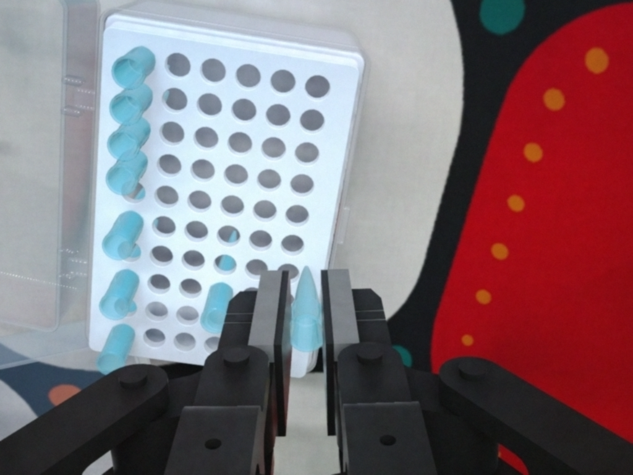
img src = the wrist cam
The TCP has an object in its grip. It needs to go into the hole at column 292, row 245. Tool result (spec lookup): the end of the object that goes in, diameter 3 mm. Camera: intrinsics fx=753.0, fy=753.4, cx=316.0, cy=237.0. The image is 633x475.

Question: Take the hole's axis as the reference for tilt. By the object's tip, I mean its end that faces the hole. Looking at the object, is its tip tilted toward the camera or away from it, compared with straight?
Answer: away
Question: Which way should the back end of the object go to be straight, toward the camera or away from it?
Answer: Away from the camera, by 12°.
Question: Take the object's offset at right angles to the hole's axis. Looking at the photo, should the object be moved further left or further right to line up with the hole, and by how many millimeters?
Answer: Further left, 4.9 mm
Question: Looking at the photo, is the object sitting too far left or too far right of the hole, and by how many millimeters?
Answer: Too far right, 4.9 mm
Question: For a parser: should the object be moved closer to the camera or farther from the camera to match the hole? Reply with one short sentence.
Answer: It should be moved closer to the camera.
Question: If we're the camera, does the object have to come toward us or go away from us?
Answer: toward us
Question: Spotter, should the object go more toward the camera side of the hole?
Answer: Yes
